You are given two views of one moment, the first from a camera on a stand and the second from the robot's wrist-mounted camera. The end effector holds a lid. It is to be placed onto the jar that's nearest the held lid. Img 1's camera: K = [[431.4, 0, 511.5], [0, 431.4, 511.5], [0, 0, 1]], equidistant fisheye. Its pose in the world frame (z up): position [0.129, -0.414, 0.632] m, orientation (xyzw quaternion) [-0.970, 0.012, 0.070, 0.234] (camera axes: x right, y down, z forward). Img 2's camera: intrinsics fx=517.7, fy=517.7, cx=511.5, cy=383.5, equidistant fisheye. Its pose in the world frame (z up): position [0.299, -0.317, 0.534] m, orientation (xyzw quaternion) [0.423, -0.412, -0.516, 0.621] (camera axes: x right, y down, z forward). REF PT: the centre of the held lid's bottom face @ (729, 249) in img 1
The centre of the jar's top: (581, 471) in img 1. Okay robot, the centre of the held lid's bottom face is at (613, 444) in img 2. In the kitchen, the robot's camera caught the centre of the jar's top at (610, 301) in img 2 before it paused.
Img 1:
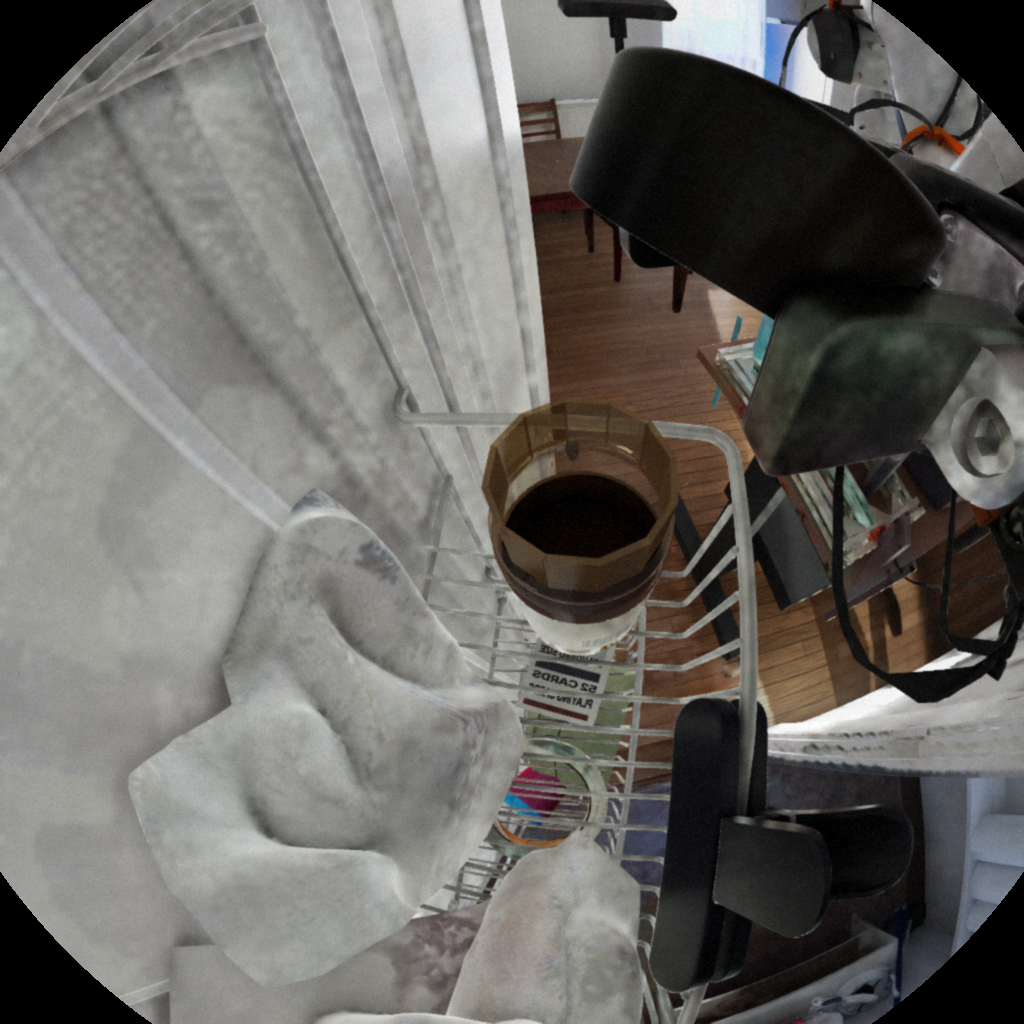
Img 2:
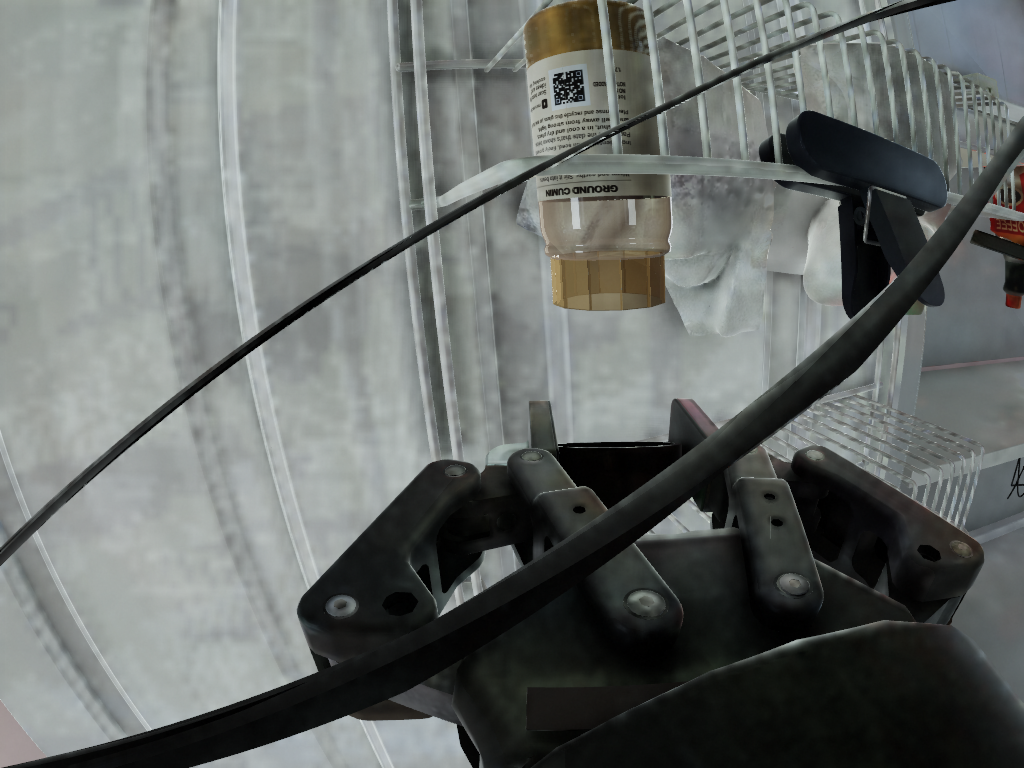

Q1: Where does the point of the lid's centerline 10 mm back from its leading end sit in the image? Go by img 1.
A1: (762, 187)

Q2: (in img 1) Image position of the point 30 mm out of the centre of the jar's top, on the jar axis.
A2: (578, 353)

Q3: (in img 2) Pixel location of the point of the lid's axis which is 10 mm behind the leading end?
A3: (613, 475)

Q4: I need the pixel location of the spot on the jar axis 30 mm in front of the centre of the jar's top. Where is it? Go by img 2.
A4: (612, 384)

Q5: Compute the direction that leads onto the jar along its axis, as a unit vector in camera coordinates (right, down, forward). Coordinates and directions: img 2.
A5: [-0.08, -0.95, -0.30]

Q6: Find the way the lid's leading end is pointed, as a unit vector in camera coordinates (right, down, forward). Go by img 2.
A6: [0.00, -1.00, 0.08]

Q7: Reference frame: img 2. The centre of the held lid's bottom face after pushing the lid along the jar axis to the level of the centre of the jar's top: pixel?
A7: (611, 312)

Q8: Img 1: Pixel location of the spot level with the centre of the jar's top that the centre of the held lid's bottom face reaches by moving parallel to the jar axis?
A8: (682, 439)

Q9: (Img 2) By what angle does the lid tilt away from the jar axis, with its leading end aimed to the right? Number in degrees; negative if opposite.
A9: -0.1

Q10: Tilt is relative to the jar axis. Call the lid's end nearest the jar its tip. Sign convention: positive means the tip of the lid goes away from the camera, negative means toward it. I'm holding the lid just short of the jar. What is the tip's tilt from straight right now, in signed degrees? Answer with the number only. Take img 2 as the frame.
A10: 22.4

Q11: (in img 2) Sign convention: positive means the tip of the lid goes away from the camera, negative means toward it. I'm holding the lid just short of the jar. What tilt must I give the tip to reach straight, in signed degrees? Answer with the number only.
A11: -22.4

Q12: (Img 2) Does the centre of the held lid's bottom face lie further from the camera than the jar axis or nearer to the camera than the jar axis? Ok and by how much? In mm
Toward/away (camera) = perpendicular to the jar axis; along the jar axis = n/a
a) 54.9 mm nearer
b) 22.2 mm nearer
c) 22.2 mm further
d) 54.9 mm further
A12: b

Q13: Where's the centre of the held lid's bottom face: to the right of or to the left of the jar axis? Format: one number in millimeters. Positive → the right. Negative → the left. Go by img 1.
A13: 18.7
